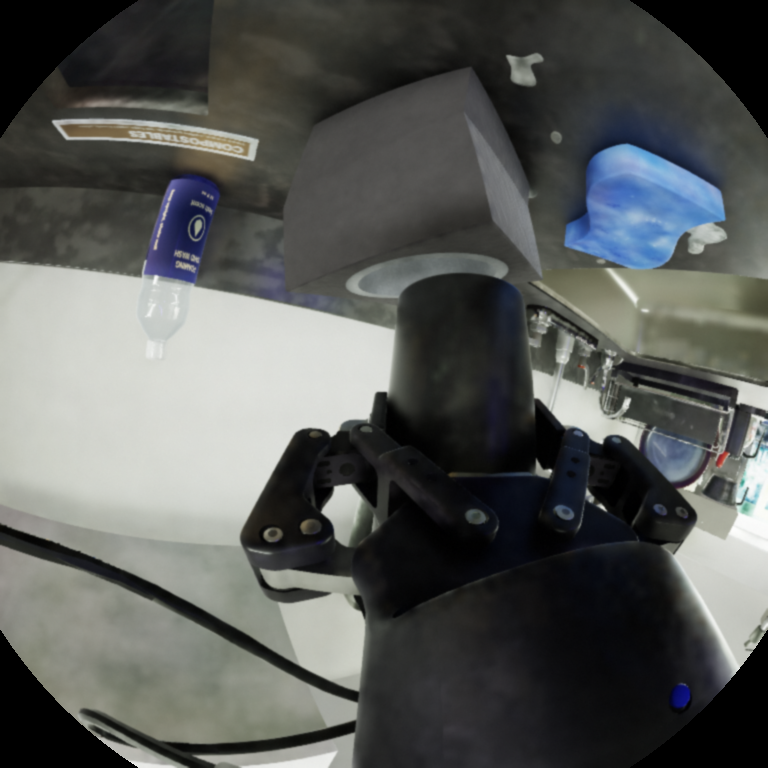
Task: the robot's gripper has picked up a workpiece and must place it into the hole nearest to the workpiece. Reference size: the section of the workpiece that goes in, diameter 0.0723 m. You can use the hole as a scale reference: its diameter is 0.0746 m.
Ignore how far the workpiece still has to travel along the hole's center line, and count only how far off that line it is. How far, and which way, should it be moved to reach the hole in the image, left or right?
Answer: 16.8 mm left
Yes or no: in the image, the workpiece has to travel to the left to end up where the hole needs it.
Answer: Yes
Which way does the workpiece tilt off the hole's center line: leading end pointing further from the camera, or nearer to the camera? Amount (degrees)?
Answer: further, 14°
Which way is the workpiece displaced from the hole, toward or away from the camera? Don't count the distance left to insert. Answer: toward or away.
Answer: away
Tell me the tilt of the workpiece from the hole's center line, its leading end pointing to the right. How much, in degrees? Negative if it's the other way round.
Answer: 6
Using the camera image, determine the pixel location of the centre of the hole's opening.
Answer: [427, 280]
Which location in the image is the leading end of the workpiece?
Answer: [460, 300]
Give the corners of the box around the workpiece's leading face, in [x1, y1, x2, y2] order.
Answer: [399, 270, 522, 321]
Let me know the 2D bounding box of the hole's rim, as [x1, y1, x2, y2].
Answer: [358, 257, 496, 295]
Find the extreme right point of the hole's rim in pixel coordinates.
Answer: [495, 273]
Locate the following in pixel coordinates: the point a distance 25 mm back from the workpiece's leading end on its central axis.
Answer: [461, 343]
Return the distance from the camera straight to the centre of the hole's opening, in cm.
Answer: 17.3 cm
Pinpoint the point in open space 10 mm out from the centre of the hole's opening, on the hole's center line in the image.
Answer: [429, 298]
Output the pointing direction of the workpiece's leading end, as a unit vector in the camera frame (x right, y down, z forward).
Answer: [0.05, -0.99, 0.14]
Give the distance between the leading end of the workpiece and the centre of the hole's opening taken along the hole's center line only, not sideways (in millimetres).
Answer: 11.8 mm
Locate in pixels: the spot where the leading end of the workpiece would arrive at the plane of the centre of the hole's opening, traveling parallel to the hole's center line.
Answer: [458, 279]
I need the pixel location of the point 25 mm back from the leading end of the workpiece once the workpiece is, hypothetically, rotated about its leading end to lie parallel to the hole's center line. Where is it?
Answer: [465, 345]
